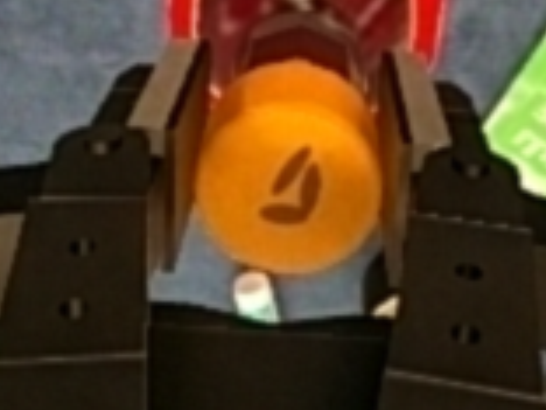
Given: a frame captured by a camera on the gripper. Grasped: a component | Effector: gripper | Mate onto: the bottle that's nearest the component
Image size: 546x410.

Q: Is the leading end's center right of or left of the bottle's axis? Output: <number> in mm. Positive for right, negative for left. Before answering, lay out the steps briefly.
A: Leading end at [290, 143], bottle at [294, 121]
Gap along the axis ≈ 4.2 mm
Pushed straight on, it lands at [292, 131]
Its miss has a component of 1.9 px left
Scale that way ≈ 5.62 px/mm
Offset = 1.9 / 5.62 = 0.3 mm
Final answer: -0.3
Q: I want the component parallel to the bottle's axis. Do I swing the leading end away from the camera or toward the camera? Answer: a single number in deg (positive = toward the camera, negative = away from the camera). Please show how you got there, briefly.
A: If it were straight, the component would be seen about 31° from end-on
It's seen about 25° from end-on
Its back end leans 31 - 25 = 6° toward the camera, so its leading end points away from the camera
Final answer: 6
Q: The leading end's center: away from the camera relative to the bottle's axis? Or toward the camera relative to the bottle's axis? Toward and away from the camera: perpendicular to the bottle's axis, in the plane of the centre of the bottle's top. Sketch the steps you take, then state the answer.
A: Leading end at [290, 143], bottle at [294, 121]
Gap along the axis ≈ 4.2 mm
Pushed straight on, it lands at [292, 131]
Its miss has a component of 9.9 px away from the camera
Scale that way ≈ 4.91 px/mm
Offset = 9.9 / 4.91 = 2.0 mm
Final answer: away
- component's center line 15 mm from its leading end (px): [288, 184]
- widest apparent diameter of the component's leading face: 174 px
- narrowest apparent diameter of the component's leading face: 159 px
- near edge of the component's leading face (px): [298, 61]
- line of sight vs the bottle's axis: 30°
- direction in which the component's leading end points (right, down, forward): [0.02, -0.27, 0.96]
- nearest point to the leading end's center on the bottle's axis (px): [293, 133]
